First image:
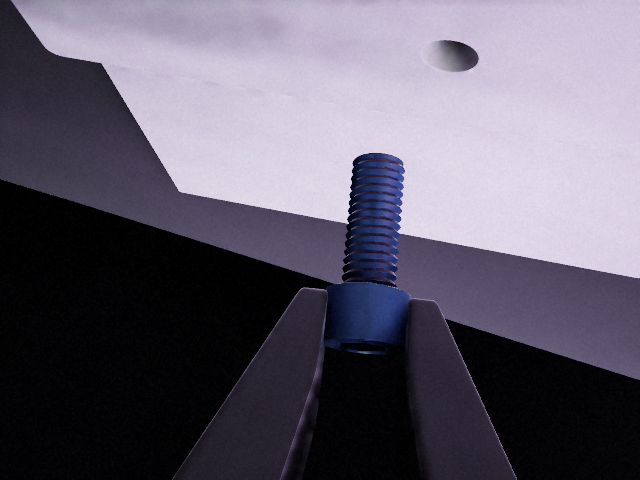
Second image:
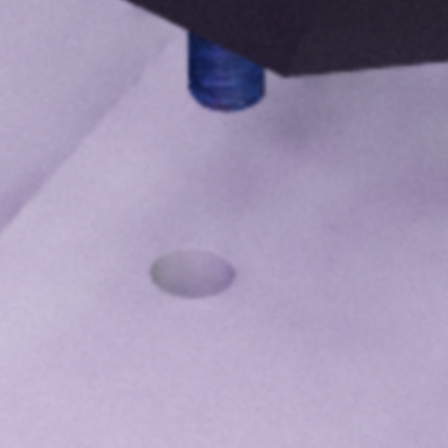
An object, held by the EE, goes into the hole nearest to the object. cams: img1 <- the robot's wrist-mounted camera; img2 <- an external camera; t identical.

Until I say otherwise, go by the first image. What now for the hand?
Swing the object's back end 6.0 degrees left, pivoting on its leading end. Shift the object 7.6 mm right. Then push it straight in.
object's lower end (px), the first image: (378, 163)
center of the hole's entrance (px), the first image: (449, 57)
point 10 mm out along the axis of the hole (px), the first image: (439, 113)
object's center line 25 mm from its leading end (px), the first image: (365, 327)
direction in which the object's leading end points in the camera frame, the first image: [0.10, -0.95, 0.29]
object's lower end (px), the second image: (226, 89)
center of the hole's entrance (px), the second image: (192, 271)
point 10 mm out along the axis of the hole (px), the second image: (194, 200)
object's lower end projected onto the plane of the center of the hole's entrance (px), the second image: (219, 234)
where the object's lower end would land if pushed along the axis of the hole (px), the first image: (401, 49)

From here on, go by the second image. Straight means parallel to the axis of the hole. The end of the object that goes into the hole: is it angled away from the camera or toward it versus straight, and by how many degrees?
Away from the camera, 5.5°

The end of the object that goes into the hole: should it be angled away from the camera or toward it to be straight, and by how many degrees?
Toward the camera, 5.5°
